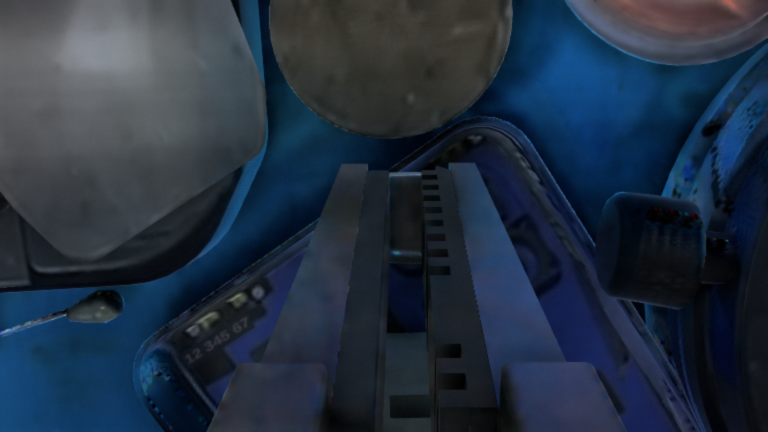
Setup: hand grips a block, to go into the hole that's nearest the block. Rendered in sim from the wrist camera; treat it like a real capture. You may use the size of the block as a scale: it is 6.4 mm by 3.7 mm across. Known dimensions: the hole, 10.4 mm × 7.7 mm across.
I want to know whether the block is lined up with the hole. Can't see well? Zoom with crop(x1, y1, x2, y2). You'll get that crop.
crop(190, 32, 590, 432)
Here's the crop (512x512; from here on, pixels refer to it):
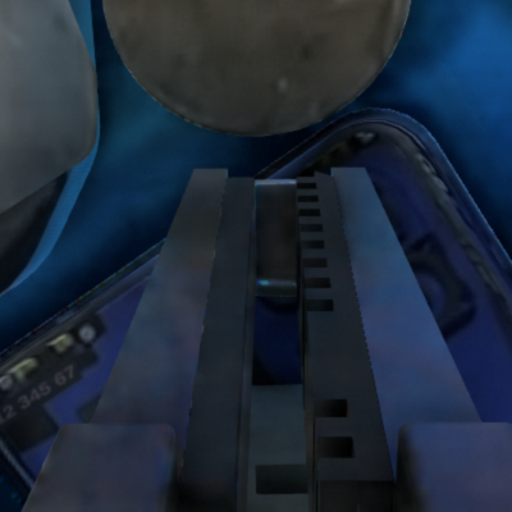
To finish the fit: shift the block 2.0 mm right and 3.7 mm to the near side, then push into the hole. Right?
No. Turn the block 7.9° clockwise, as seen from its back end. Then make that move, and slide it straight in.
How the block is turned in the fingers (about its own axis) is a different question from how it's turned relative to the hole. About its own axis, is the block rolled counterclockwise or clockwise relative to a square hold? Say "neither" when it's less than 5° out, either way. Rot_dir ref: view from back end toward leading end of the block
Counterclockwise
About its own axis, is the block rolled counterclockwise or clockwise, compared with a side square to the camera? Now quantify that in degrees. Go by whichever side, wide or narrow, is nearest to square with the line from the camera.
Counterclockwise, 9.3°
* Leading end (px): [280, 294]
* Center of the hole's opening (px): [302, 478]
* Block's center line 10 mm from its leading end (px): [280, 204]
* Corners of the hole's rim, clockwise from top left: [255, 465], [346, 462], [353, 492], [255, 494]
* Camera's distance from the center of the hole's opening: 10.4 cm
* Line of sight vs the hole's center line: 65.9°
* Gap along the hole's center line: 19.8 mm
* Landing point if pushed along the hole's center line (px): [284, 464]
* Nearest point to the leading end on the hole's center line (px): [298, 302]
